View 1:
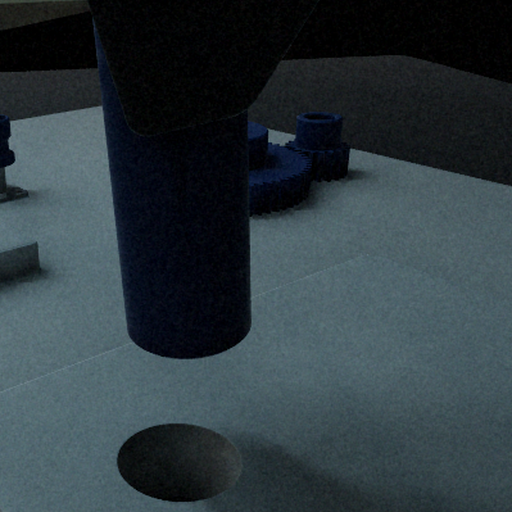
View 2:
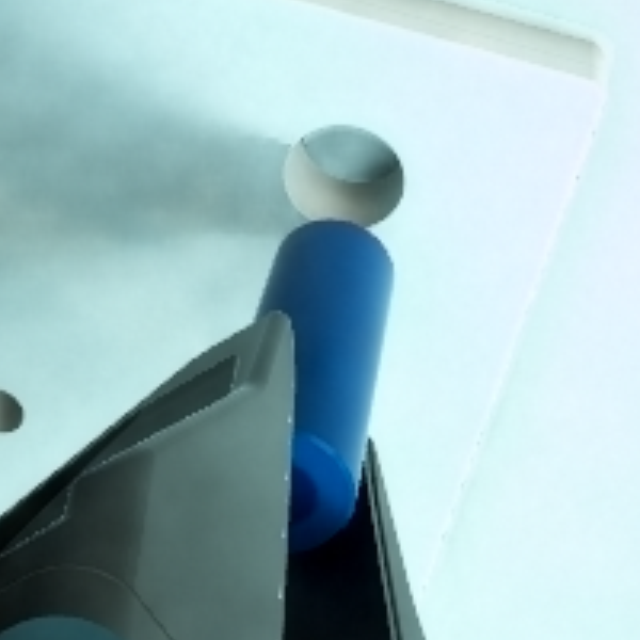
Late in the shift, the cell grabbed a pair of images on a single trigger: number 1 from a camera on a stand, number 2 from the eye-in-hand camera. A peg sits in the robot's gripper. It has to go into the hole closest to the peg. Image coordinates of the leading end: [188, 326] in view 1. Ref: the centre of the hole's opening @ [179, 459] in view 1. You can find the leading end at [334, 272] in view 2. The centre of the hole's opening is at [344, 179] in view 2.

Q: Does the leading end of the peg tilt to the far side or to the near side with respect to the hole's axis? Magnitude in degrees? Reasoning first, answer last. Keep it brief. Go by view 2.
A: If it were straight, the peg would be seen about 34° from end-on
It's seen about 28° from end-on
Its tail end leans 34 - 28 = 6° to the near side, so its leading end points to the far side
Final answer: Far side, 6°

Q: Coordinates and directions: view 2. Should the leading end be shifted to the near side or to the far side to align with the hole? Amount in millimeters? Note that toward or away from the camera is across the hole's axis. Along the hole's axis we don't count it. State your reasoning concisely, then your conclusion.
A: View 2: leading end at [334, 272], hole at [344, 179]
View 1: leading end at [188, 326], hole at [179, 459]
Let g be the gap along the axis, d the offset away from view 2's camera, and s the offset to the right in view 2
s ≈ 1.7 mm
In view 2 it looks 12.2 mm out along the axis: 0.51 g + 0.86 d - 0.01 s = 12.2
In view 1 it looks 16.9 mm out along the axis: 0.79 g + 0.41 d + 0.46 s = 16.9
Solving: g = 18.8 mm, d = 3.0 mm
Final answer: Near side, 3.0 mm

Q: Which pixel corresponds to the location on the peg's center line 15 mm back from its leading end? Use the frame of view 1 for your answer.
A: [182, 220]

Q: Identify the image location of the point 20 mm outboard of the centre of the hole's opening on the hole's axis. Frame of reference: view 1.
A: [180, 330]

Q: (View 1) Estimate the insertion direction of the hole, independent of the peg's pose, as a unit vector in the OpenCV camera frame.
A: [0.02, 0.91, 0.42]

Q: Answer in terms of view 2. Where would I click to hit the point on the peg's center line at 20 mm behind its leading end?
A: [314, 349]

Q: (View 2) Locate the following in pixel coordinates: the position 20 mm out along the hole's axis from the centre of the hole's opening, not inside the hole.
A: [324, 255]

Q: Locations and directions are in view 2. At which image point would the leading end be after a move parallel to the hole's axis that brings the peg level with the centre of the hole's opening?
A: [351, 199]

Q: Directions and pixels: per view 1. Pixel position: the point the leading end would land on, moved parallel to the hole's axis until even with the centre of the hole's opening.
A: [186, 444]

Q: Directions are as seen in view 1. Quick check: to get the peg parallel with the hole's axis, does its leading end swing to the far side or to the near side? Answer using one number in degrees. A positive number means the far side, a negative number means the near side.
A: -4

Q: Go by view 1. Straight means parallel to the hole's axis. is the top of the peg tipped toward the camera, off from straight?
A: yes
